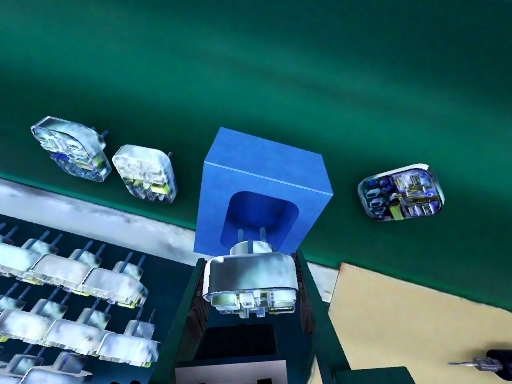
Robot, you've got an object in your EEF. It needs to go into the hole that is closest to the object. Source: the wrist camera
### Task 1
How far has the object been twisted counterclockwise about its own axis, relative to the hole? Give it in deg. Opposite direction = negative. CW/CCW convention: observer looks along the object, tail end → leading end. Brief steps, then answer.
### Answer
Across its leading end, its midline runs from [238, 229] to [264, 227]
Matched to the hole, that would run from [238, 227] to [263, 229]
So it's rolled about 19° counterclockwise
Final answer: 19
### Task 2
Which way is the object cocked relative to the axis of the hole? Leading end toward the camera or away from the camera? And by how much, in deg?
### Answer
toward, 12 degrees
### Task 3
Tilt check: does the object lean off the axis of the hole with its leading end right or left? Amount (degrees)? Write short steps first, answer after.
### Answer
Leading end at [251, 228]
50 mm back along its center line: [253, 289]
If it were straight, that would be at [244, 284]
The difference has a component of 9.6 px right
At about 1.4 px/mm, that's 9.6 / 1.4 = 6.9 mm
Its tail end leans asin(6.9 / 50) = 8° that way, so its leading end points left
Final answer: left, 8 degrees
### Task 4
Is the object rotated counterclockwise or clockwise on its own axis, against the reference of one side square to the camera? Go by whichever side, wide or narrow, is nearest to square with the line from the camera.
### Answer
counterclockwise
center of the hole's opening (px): [256, 228]
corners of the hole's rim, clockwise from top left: [233, 187], [304, 205], [273, 259], [218, 247]
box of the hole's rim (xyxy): [218, 187, 304, 259]
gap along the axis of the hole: 4.3 mm
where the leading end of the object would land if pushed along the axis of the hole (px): [251, 224]
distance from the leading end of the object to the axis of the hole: 6.3 mm
